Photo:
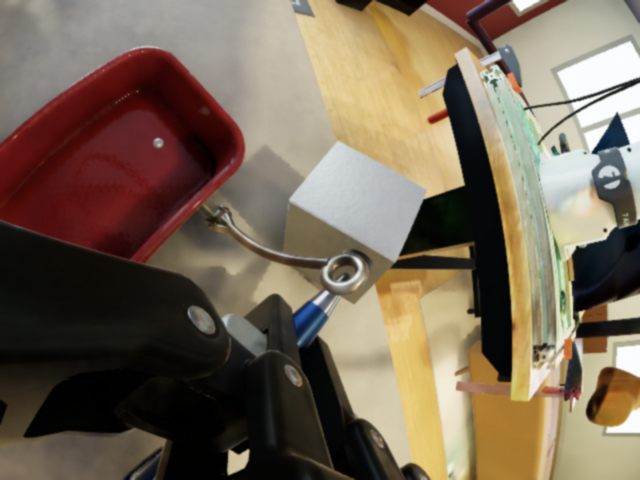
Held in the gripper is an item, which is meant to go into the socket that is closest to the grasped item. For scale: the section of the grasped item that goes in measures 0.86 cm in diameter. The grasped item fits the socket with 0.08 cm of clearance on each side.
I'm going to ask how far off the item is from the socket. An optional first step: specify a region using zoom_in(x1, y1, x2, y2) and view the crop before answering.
zoom_in(270, 230, 410, 370)
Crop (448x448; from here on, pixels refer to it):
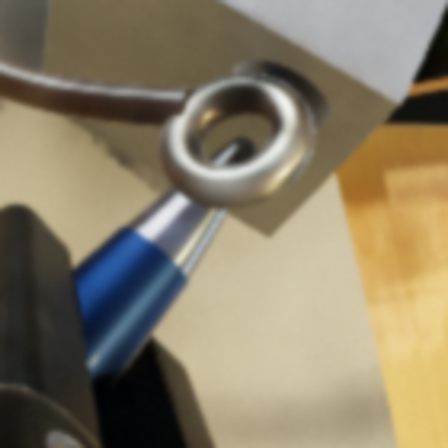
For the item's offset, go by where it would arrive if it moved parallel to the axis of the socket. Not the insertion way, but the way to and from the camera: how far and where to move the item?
8 mm closer to the camera
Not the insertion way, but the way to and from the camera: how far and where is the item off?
8 mm too far from the camera
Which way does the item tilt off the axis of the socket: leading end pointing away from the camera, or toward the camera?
Toward
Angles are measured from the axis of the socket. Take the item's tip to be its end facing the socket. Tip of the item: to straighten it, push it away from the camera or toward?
Away
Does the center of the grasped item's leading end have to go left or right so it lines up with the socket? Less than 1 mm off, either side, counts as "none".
none
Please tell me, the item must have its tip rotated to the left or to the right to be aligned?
To the left.
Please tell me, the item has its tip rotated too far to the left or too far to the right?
Too far to the right.
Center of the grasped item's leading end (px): [248, 144]
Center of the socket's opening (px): [281, 95]
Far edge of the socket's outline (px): [268, 117]
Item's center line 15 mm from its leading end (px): [155, 254]
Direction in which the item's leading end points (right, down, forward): [0.63, -0.67, 0.39]
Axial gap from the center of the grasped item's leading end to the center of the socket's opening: 2 mm
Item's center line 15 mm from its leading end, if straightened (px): [177, 267]
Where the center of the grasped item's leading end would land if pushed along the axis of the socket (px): [259, 125]
